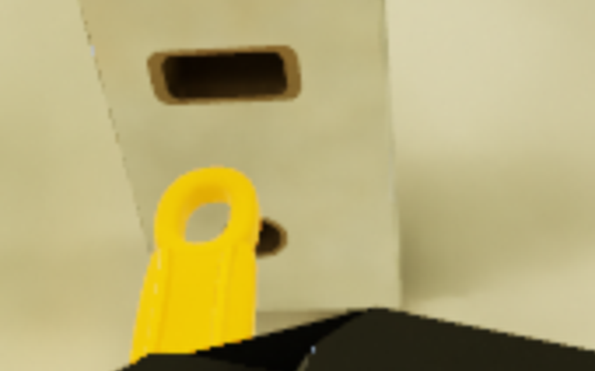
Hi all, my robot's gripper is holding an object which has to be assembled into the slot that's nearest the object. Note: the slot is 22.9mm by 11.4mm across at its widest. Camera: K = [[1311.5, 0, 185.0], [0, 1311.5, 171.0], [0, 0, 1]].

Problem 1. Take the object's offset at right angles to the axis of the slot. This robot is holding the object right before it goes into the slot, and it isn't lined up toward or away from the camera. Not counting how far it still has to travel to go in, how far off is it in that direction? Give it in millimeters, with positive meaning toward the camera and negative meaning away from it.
-4.5 mm
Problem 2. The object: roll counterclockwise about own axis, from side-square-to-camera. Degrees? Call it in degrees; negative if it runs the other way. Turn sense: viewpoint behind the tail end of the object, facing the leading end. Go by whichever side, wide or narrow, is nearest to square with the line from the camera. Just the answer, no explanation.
17
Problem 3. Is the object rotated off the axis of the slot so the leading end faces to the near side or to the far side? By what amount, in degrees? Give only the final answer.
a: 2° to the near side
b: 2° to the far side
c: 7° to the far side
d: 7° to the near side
c
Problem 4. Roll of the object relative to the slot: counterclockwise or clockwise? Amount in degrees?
4° counterclockwise
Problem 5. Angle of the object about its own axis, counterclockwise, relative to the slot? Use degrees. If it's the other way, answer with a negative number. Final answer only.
4
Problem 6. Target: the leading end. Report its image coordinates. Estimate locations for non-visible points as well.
(213, 176)
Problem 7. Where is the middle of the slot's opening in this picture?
(224, 76)
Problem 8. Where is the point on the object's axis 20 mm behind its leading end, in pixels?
(203, 256)
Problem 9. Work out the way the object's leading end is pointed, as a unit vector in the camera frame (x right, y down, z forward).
[0.10, -0.66, 0.75]
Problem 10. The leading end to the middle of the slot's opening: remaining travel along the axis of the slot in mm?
21.1 mm
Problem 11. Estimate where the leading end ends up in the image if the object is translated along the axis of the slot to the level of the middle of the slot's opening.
(222, 93)
